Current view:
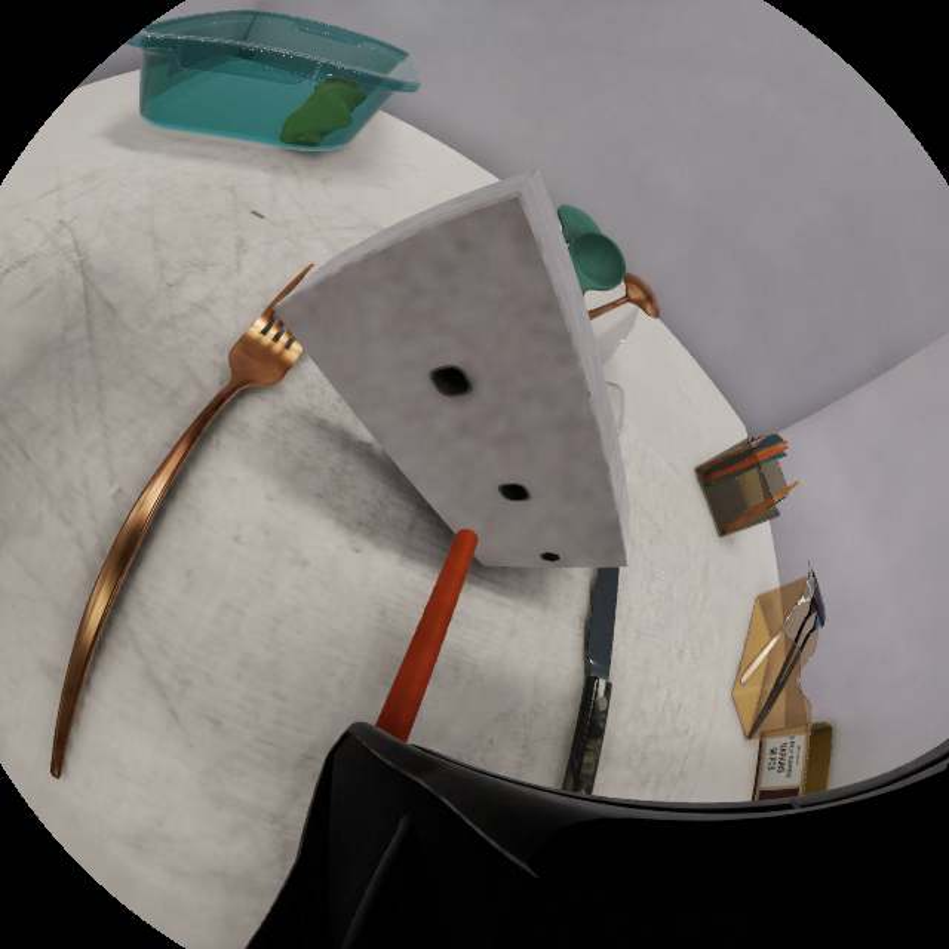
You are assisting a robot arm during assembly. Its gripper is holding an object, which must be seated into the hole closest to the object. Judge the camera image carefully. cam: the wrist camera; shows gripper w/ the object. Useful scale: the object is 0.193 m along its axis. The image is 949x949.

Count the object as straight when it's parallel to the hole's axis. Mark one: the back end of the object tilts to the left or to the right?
left
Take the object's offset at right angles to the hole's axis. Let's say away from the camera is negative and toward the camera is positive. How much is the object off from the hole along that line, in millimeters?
+9.7 mm
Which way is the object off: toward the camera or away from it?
Toward the camera, 9.7 mm.
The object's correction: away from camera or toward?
Away from the camera.
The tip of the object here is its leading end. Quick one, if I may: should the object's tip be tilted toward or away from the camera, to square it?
Toward
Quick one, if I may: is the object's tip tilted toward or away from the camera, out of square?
Away
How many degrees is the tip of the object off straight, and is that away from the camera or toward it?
3.8°, away from the camera
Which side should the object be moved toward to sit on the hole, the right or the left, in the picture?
right
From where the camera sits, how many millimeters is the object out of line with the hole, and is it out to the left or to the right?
8.8 mm, to the left
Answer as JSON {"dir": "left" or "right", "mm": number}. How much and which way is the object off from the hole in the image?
{"dir": "left", "mm": 8.8}
